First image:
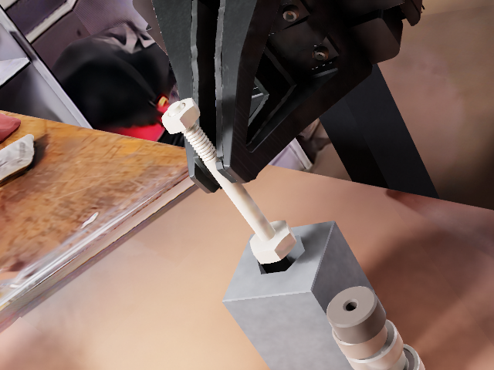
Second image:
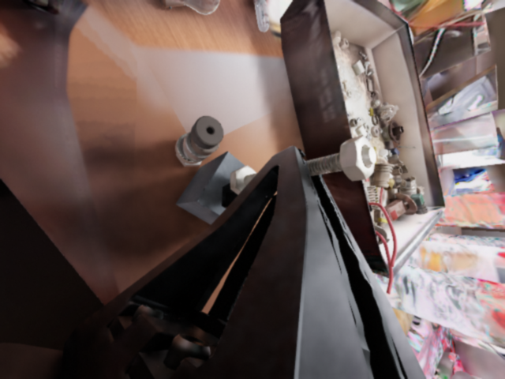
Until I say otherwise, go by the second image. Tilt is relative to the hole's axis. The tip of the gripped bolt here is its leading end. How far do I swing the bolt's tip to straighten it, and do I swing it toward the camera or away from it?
3°, away from the camera

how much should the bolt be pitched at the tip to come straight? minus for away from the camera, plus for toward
-3°

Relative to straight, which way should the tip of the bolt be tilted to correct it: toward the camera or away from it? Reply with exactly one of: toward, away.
away

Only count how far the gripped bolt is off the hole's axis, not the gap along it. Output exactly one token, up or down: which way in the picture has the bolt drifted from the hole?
up

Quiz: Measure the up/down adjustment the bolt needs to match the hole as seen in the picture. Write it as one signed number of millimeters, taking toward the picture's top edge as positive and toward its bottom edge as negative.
-8 mm
